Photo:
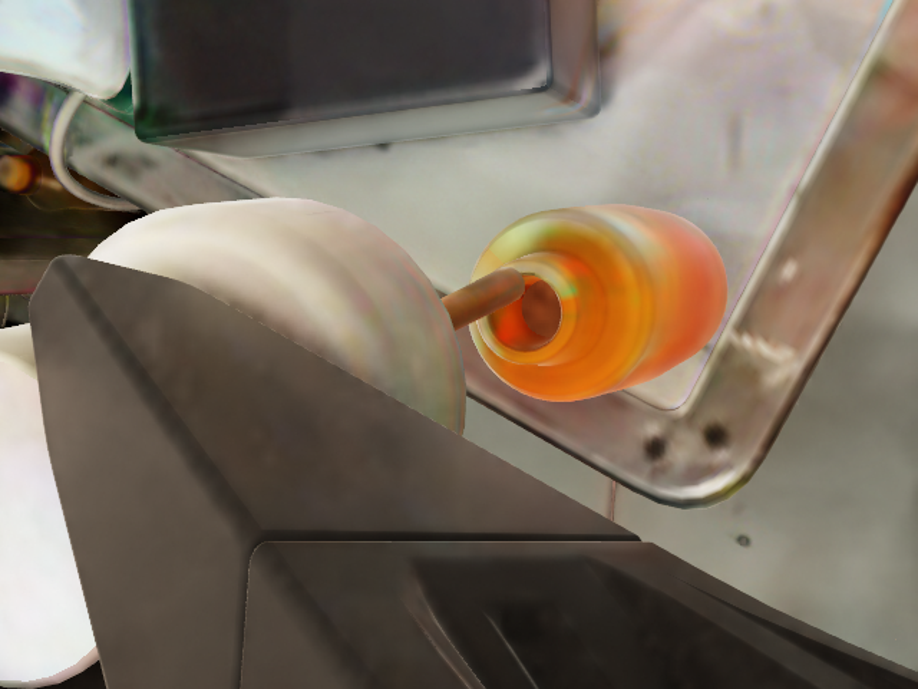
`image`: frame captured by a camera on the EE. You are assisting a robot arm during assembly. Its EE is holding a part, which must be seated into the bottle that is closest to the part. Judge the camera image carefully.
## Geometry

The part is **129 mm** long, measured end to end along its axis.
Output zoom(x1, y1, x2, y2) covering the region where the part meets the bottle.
zoom(410, 140, 630, 360)
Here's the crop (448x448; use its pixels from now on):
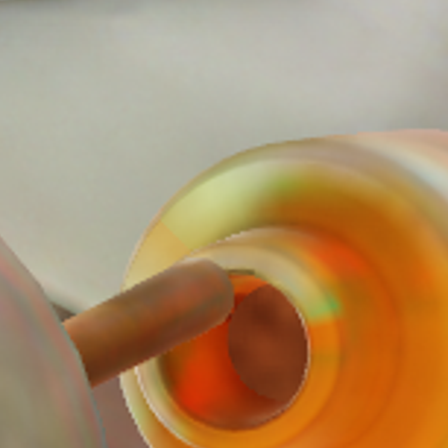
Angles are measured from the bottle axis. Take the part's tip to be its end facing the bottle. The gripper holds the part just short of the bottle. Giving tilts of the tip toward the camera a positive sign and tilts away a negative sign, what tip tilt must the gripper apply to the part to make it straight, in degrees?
+5.2°
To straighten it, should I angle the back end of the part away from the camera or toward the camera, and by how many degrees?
Away from the camera, 5.2 degrees
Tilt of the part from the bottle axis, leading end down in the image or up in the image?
up
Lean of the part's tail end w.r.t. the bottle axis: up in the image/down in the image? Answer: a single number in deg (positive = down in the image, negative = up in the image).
5.1
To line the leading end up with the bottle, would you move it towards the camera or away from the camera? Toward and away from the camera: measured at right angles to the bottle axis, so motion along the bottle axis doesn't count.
towards
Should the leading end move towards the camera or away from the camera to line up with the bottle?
towards
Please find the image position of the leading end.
(201, 293)
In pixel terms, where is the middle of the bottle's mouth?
(232, 350)
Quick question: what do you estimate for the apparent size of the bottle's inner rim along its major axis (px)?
153
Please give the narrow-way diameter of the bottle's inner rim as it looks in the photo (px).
146
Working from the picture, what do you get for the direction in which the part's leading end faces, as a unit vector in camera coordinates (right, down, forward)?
[0.31, -0.17, 0.93]
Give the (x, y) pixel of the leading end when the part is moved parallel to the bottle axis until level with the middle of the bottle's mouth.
(215, 291)
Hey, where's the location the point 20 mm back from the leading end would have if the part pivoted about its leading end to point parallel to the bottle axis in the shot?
(113, 302)
